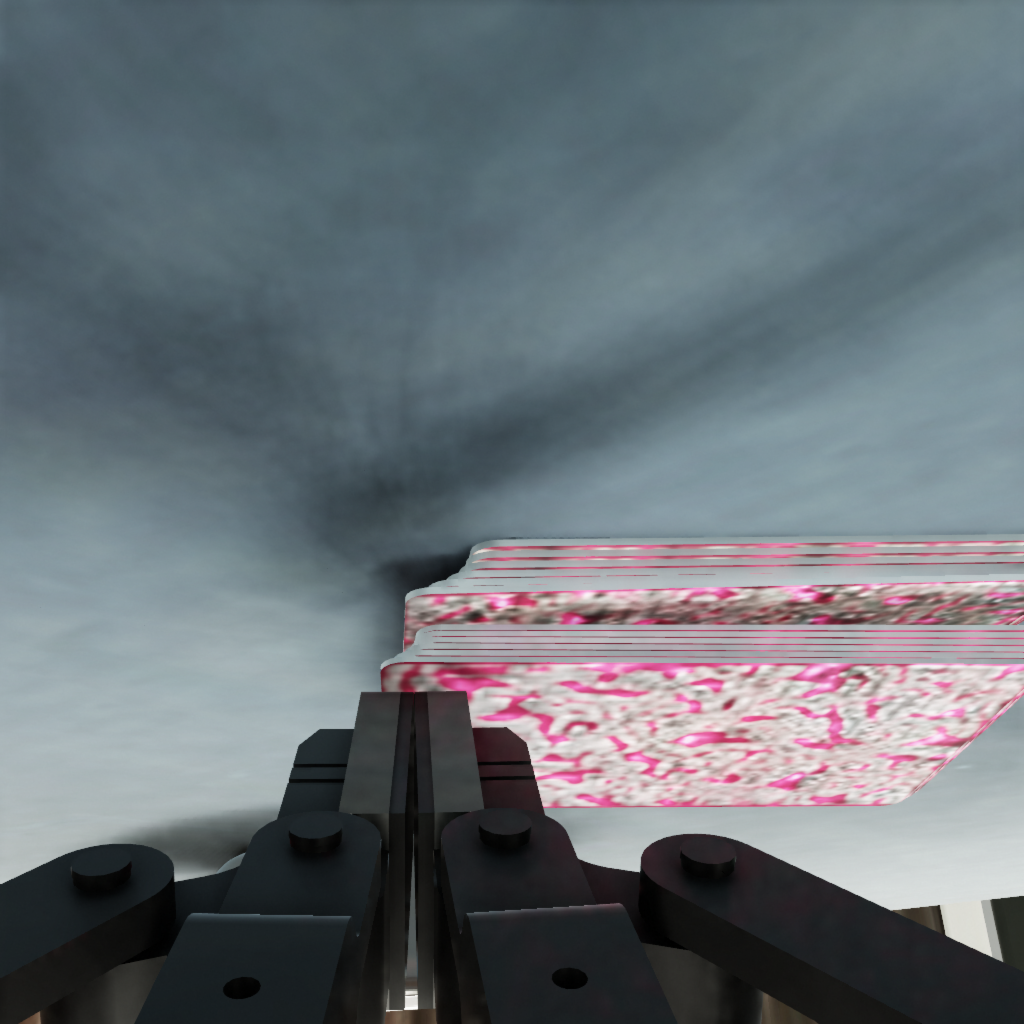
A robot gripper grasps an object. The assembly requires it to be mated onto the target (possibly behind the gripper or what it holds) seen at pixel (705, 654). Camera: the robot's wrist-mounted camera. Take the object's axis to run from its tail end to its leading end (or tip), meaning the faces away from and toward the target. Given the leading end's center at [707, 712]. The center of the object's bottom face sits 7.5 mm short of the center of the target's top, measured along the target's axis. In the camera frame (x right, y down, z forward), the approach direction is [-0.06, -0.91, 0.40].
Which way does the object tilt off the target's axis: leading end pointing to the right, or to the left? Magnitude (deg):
0°
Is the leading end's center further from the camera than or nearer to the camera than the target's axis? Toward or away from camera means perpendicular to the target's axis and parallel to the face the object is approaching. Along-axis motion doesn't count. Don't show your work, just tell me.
further
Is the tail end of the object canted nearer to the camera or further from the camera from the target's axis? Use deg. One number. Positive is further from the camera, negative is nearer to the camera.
-8
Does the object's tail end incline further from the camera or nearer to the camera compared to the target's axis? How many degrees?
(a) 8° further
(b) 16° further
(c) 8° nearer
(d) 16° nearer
c
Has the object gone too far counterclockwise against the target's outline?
Yes
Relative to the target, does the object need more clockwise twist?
Yes.
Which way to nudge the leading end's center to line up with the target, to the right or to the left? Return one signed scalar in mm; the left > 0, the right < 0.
-0.8
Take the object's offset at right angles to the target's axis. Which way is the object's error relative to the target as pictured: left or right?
Left
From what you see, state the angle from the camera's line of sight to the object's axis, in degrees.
68°
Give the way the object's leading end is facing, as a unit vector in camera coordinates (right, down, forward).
[-0.03, -0.85, 0.53]
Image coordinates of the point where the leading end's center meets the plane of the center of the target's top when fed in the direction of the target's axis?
[701, 664]
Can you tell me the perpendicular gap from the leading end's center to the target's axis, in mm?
4.9 mm
